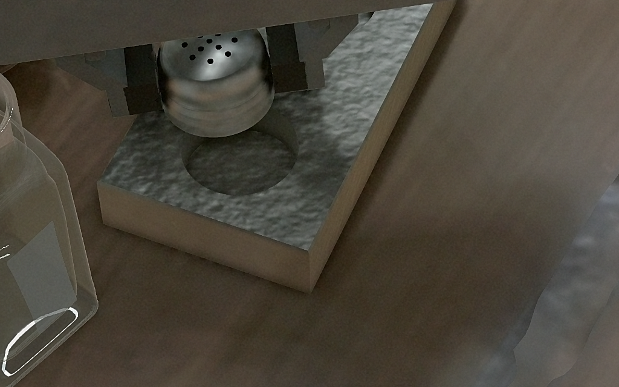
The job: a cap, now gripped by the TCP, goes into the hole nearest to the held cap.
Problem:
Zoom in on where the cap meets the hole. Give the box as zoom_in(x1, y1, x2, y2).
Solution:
zoom_in(40, 0, 320, 280)
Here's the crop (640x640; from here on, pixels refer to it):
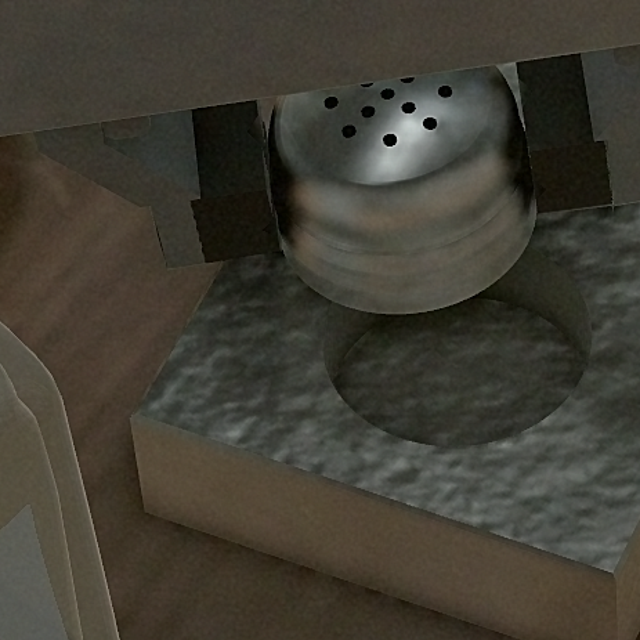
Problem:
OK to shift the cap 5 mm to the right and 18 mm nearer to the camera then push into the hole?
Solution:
Not yet. Tilt the cap's top 3° to the right and 2° nearer to the camera, pivoting on its lower end. Then make that move, and guide it straight in.
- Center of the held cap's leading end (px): [407, 214]
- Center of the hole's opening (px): [457, 337]
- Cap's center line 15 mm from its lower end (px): [394, 134]
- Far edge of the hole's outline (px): [448, 232]
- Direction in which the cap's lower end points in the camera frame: [0.08, 0.62, 0.78]
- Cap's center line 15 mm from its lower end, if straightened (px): [401, 138]
